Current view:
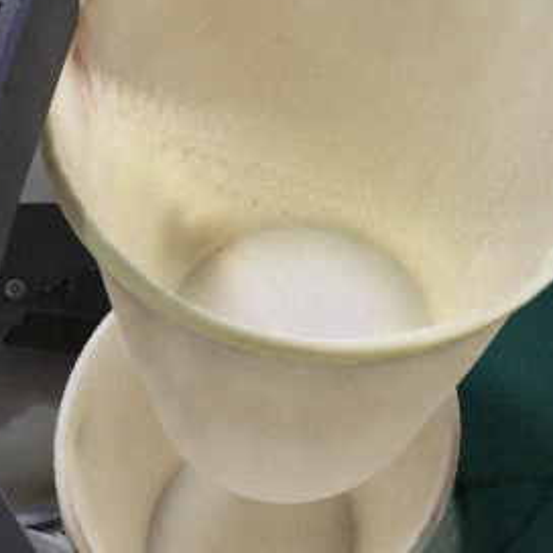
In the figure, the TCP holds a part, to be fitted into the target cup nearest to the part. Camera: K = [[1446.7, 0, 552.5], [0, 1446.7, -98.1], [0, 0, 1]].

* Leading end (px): (294, 361)
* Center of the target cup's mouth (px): (263, 425)
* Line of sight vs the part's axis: 22°
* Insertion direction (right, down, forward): [-0.20, 0.59, 0.78]
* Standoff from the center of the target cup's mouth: 26 mm
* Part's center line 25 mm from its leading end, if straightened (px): (302, 312)
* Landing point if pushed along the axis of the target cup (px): (287, 405)
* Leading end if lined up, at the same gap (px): (269, 382)
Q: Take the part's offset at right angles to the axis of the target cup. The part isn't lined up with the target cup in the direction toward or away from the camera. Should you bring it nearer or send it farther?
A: Nearer
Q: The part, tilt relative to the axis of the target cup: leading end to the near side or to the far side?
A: Near side
